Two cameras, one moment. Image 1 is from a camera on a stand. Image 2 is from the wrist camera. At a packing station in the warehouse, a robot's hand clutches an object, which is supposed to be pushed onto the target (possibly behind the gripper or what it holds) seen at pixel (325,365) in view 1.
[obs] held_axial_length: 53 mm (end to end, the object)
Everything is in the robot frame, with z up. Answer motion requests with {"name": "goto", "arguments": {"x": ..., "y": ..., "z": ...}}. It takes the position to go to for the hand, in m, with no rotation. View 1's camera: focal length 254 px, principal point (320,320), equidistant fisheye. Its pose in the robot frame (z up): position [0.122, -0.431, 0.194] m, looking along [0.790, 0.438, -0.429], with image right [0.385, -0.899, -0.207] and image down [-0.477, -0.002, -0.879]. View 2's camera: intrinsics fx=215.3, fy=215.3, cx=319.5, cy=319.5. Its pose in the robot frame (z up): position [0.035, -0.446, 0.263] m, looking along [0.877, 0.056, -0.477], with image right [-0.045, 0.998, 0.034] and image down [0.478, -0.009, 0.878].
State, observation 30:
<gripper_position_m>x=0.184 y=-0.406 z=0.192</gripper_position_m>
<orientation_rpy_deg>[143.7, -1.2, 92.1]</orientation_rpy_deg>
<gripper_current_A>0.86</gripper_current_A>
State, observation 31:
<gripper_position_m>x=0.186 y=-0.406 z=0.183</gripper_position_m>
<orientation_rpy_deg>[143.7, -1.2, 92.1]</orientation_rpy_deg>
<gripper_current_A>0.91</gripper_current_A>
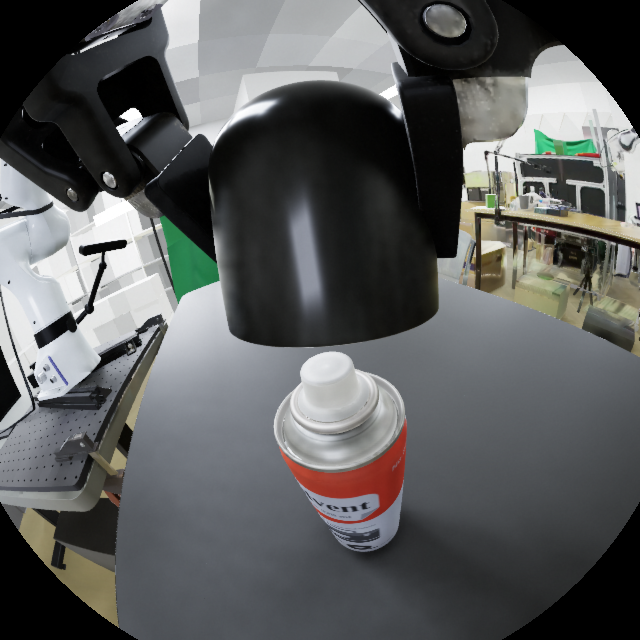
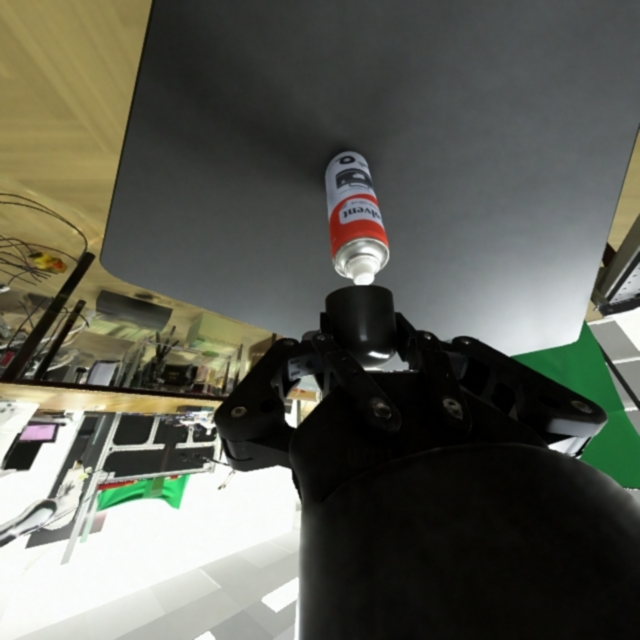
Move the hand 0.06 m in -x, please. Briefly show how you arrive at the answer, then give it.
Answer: Now at x=0.186 y=-0.406 z=0.183
Move by x=-0.060 y=0.000 z=0.000
x: 0.186 - 0.060 = 0.126
y: -0.406 + 0.000 = -0.406
z: 0.183 + 0.000 = 0.183
So: {"name": "goto", "arguments": {"x": 0.126, "y": -0.406, "z": 0.183}}
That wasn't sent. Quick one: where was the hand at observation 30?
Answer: x=0.184 y=-0.406 z=0.192
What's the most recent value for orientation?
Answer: [143.7, -1.2, 92.1]
